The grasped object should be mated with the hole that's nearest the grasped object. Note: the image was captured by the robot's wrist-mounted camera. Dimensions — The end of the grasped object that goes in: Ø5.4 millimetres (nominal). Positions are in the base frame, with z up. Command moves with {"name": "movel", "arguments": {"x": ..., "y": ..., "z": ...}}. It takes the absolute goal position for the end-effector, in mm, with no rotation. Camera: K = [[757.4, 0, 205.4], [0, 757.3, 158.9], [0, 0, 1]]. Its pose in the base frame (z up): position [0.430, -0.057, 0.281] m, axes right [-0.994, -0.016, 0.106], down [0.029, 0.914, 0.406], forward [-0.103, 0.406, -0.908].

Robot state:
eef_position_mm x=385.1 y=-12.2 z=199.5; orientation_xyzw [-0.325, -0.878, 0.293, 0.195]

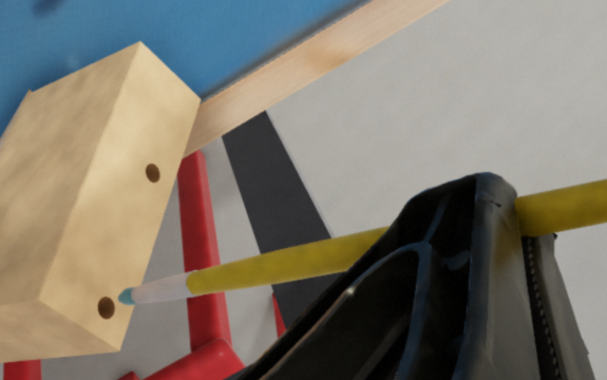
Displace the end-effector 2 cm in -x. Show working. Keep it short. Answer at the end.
Now at x=385.1 y=-12.2 z=199.5
Move by x=-20.0 y=0.0 z=0.0
x: 385.1 - 20.0 = 365.1
y: -12.2 + 0.0 = -12.2
z: 199.5 + 0.0 = 199.5
Answer: {"name": "movel", "arguments": {"x": 365.1, "y": -12.2, "z": 199.5}}

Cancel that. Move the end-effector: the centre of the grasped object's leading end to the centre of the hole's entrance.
{"name": "movel", "arguments": {"x": 389.4, "y": -3.9, "z": 191.6}}
